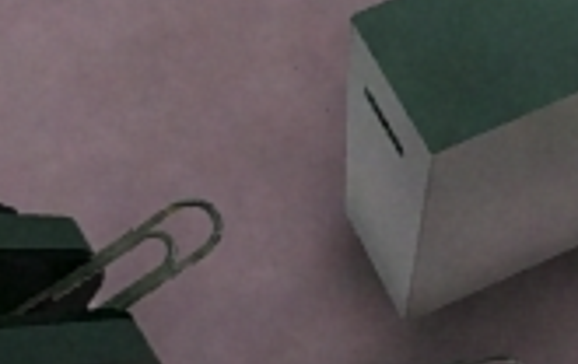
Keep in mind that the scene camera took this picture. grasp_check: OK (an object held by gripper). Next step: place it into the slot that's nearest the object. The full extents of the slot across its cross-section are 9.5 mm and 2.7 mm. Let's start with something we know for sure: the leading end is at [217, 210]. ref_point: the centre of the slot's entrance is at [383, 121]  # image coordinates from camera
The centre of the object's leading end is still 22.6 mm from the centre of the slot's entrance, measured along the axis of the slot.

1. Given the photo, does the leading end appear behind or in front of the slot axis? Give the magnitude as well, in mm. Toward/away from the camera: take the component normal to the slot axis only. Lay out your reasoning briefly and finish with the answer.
Leading end at [217, 210], slot at [383, 121]
Gap along the axis ≈ 22.6 mm
Pushed straight in, it lands at [402, 130]
Its miss has a component of 12.7 px toward the viewer
Scale that way ≈ 2.06 px/mm
Offset = 12.7 / 2.06 = 6.2 mm
=> in front, 6.2 mm
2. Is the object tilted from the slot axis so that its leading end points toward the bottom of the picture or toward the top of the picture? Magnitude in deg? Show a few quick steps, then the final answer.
Leading end at [217, 210]
10 mm back along its center line: [141, 260]
If it were straight, that would be at [133, 246]
The difference has a component of 15.9 px toward the bottom of the picture
At about 9.52 px/mm, that's 15.9 / 9.52 = 1.7 mm
Its rear end leans asin(1.7 / 10) = 10° that way, so its leading end points toward the top of the picture
=> up, 10 degrees
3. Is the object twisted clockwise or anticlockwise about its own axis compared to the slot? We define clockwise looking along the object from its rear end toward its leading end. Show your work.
Across its leading end, its midline runs from [204, 191] to [231, 229]
Matched to the slot, that would run from [202, 188] to [233, 232]
So it's rolled about 15° anticlockwise
=> anticlockwise
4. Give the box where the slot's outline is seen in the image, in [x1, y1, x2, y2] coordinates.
[364, 86, 403, 158]
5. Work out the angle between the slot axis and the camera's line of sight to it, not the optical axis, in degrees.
77 degrees
